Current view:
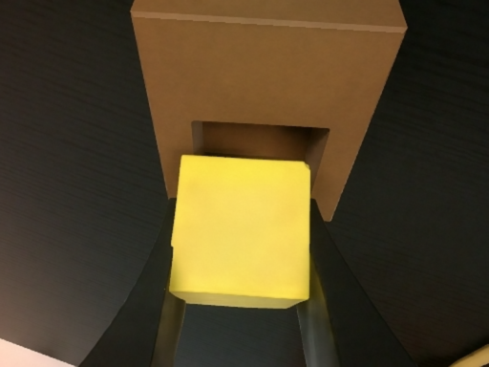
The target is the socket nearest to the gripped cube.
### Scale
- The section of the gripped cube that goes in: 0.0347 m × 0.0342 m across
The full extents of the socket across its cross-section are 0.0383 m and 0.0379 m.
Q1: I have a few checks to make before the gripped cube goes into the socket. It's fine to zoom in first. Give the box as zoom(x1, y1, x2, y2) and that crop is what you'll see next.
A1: zoom(110, 30, 400, 320)
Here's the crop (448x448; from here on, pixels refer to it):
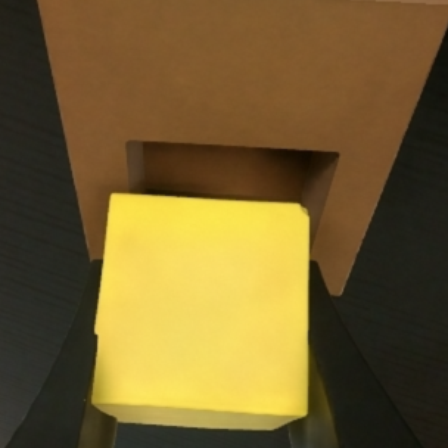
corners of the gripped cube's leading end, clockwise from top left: (108, 190), (310, 202), (279, 265), (124, 257)
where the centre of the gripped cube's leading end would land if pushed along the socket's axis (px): (207, 213)
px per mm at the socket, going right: 5.0

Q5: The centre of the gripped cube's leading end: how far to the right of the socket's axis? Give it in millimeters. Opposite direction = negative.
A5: -3.7

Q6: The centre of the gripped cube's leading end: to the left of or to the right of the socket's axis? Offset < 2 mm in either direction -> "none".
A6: left
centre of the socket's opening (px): (225, 213)
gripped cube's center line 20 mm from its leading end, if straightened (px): (200, 323)

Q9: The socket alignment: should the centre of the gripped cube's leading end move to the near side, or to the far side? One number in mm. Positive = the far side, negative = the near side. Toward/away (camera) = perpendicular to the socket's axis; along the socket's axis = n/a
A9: -0.4

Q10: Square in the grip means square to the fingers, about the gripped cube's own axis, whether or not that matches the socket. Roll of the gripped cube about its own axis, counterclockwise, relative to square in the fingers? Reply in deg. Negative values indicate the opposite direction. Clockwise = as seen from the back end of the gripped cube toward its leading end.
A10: 0
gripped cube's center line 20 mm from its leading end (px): (201, 334)
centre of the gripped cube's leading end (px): (205, 233)

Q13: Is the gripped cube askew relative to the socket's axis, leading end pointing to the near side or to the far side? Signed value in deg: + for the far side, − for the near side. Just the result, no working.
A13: -16
